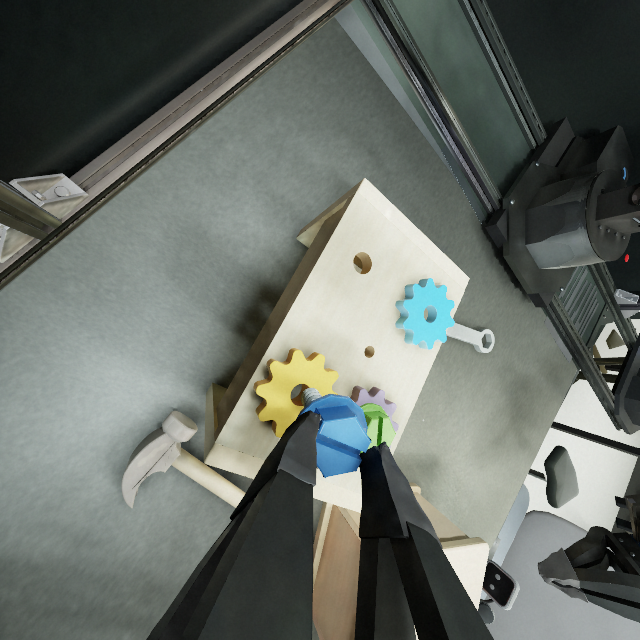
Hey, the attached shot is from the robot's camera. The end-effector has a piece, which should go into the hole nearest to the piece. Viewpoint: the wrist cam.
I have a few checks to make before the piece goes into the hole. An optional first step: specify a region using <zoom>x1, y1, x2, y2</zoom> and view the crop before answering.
<zoom>260, 350, 360, 450</zoom>
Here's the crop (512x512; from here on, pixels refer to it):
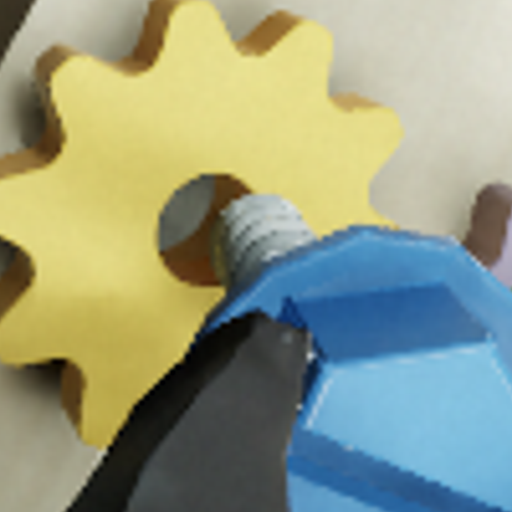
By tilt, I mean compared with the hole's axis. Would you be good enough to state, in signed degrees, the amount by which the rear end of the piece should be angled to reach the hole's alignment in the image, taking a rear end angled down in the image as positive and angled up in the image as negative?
-3°
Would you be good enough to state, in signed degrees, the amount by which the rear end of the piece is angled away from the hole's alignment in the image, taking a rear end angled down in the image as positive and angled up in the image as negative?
+3°
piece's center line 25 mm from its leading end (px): (306, 327)
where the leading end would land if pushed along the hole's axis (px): (247, 234)
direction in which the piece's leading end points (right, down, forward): [-0.26, -0.08, 0.96]
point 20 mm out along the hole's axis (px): (276, 285)
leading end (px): (252, 238)
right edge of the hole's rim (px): (263, 222)
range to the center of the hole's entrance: 16.7 cm
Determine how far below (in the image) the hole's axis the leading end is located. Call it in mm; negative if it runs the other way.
1.2
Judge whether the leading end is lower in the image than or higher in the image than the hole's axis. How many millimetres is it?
lower, 1.2 mm
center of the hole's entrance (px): (210, 229)
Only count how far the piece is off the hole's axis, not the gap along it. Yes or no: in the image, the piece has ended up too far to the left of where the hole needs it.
No
